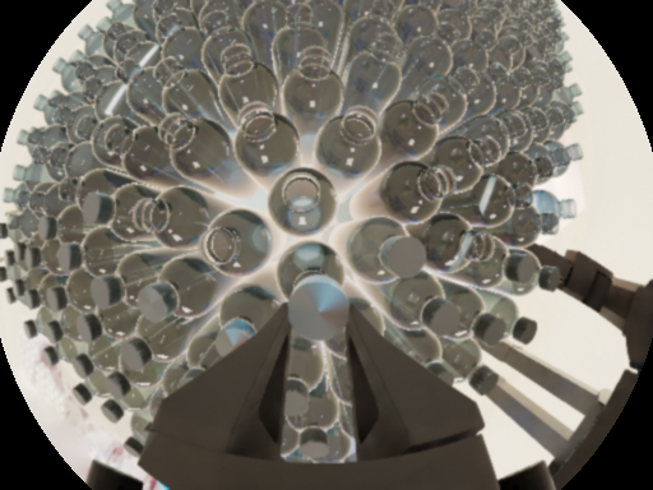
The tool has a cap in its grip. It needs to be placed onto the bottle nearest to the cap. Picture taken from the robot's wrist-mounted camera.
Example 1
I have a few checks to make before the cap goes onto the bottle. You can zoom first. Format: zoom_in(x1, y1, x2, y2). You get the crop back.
zoom_in(250, 230, 380, 360)
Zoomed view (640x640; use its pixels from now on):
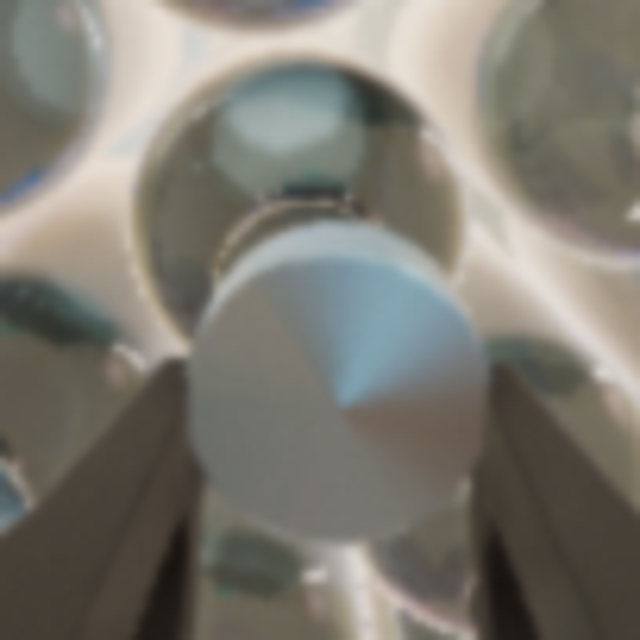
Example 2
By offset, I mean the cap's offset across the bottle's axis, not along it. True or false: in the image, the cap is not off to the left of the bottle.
True
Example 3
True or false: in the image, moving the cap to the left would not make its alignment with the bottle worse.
True
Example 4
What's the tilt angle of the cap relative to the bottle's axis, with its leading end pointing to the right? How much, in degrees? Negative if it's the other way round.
3
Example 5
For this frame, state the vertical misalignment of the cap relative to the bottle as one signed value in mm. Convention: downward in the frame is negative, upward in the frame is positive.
+3 mm
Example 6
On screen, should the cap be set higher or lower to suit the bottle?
lower
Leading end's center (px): (337, 355)
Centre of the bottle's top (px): (308, 307)
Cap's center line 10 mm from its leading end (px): (337, 384)
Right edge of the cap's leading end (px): (473, 353)
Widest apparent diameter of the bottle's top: 187 px
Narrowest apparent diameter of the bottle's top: 178 px
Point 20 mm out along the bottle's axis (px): (313, 352)
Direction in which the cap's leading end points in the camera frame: [-0.03, -0.04, 1.00]
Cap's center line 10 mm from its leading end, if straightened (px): (343, 386)
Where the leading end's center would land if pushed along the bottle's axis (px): (324, 282)
